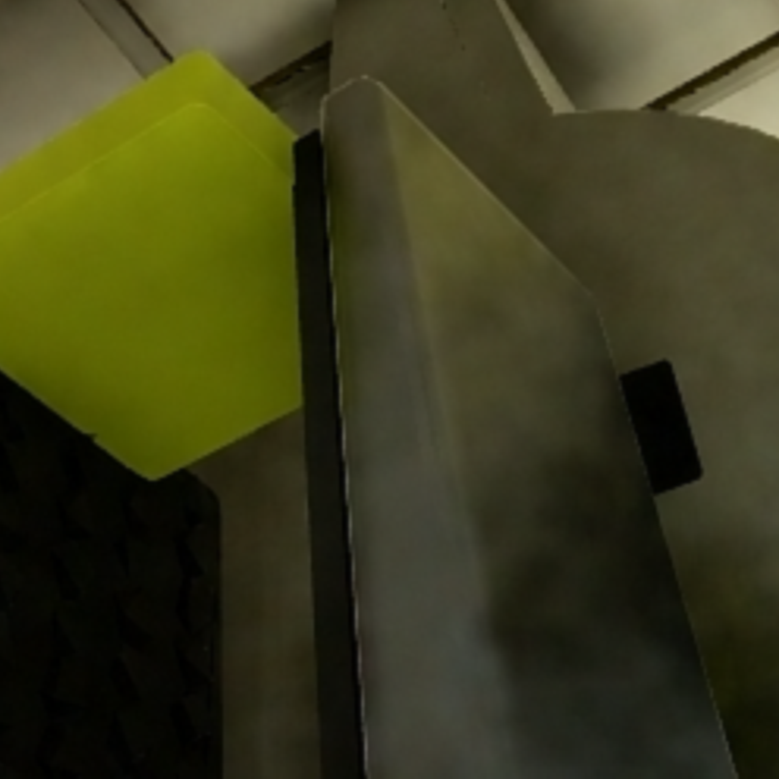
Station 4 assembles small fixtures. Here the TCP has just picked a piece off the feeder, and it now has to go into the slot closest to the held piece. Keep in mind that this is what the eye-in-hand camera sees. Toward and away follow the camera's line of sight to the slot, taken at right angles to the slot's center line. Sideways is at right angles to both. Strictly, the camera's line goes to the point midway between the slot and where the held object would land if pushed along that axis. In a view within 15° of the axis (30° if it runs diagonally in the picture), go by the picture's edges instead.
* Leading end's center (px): x=293, y=381
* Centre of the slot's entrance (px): x=491, y=485
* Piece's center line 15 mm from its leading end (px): x=148, y=258
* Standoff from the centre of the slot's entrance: 22.4 mm
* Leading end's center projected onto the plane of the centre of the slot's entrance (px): x=441, y=550
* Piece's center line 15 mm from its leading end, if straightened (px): x=178, y=249

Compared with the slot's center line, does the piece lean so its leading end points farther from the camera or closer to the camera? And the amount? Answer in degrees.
6° closer

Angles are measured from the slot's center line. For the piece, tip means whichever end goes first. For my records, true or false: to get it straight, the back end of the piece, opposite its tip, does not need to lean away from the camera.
True

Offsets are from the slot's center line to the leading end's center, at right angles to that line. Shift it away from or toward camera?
Away

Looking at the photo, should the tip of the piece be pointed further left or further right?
It should be pointed further left.

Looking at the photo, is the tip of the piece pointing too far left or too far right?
It's pointing too far right.
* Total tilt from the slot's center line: 9°
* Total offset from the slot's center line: 6.0 mm
